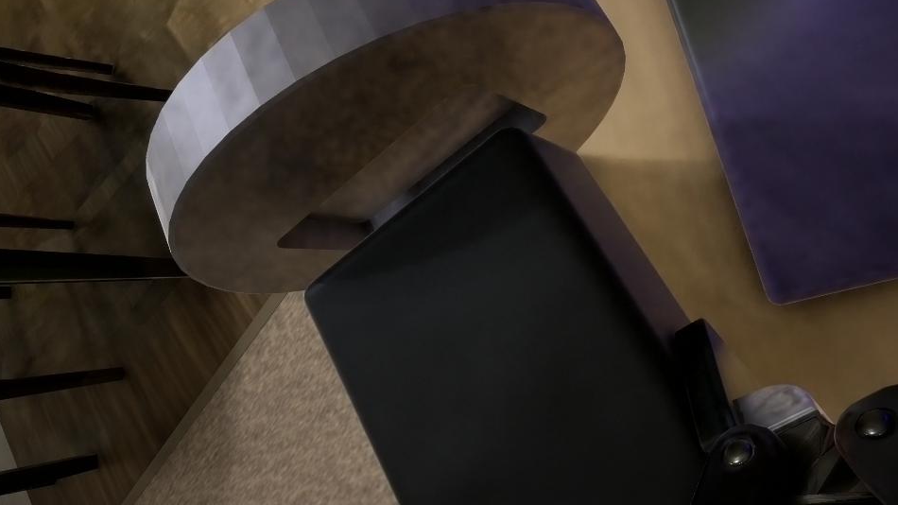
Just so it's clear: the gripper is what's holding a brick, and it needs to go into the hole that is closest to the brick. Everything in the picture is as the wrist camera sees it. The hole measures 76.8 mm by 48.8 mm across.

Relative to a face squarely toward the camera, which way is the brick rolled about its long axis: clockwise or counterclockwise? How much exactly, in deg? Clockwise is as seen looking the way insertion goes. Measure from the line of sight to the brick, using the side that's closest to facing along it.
24 degrees counterclockwise
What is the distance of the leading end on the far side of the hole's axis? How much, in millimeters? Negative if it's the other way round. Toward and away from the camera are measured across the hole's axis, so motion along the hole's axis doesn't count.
-7.7
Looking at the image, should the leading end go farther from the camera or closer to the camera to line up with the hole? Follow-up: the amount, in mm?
7.7 mm farther
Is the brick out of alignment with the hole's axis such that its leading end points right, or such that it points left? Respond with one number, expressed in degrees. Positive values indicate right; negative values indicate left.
-3
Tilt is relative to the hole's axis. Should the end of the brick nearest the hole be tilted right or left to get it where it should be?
right
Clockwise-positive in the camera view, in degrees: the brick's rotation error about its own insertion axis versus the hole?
3°
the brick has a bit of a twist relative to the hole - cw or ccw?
cw
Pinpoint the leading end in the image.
x=437, y=216
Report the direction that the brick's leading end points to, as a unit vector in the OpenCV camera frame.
[-0.46, -0.83, 0.31]
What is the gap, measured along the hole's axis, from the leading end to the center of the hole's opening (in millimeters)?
15.7
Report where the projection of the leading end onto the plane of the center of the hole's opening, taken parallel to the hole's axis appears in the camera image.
x=413, y=169
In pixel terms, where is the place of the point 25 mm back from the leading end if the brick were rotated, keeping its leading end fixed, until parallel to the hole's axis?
x=477, y=297
